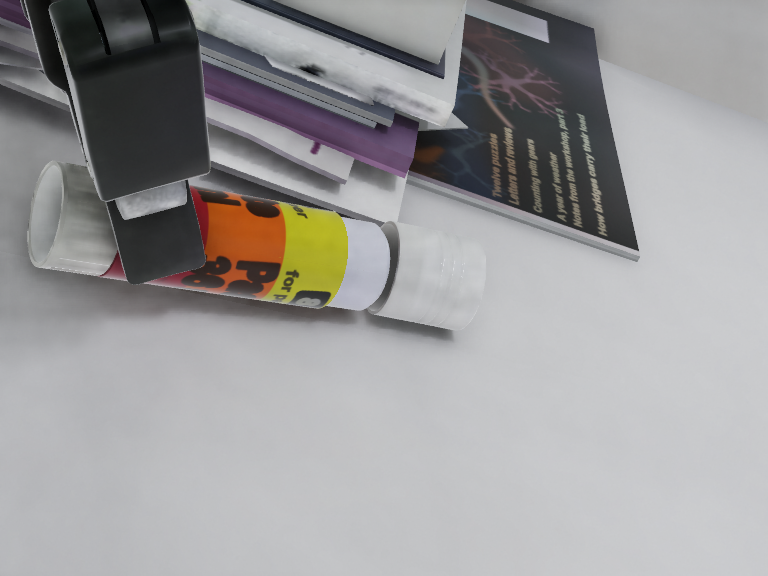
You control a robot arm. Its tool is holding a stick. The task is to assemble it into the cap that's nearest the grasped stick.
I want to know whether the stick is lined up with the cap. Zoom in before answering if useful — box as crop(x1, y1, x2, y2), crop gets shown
crop(160, 120, 460, 420)
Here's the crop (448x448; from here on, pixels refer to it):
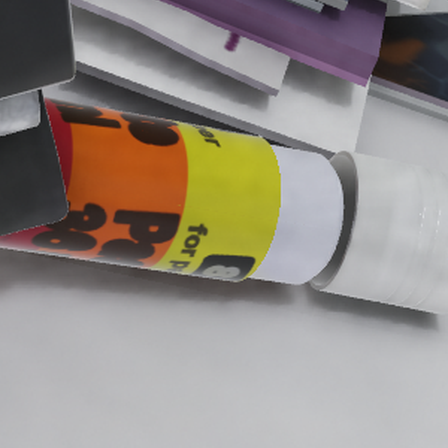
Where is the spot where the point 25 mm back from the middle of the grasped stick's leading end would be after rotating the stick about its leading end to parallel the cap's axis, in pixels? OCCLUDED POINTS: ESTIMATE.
(197, 196)
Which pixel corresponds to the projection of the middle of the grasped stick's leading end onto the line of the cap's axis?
(311, 216)
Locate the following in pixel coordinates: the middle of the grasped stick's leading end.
(313, 220)
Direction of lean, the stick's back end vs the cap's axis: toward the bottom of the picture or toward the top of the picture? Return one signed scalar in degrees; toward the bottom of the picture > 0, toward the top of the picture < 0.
2
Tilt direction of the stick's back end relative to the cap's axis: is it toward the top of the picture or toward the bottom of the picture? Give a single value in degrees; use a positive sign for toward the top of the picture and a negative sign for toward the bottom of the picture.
-2
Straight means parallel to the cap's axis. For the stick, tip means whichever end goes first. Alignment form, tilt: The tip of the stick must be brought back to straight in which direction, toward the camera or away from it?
The tip must be brought back 10° toward the camera.
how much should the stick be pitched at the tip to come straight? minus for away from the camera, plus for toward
+10°
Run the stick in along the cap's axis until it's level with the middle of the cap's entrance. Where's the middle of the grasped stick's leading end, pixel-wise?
(332, 223)
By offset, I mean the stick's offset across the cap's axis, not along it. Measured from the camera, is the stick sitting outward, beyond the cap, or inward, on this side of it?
Inward
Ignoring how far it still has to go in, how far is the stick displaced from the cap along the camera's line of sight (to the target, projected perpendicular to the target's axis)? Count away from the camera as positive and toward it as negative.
-1.9 mm
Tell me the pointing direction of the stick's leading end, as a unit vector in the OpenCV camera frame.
[0.85, 0.13, 0.50]
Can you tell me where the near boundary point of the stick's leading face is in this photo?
(343, 225)
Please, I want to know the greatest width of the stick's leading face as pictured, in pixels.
120
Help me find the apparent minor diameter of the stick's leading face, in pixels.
59
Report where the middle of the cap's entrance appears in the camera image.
(329, 220)
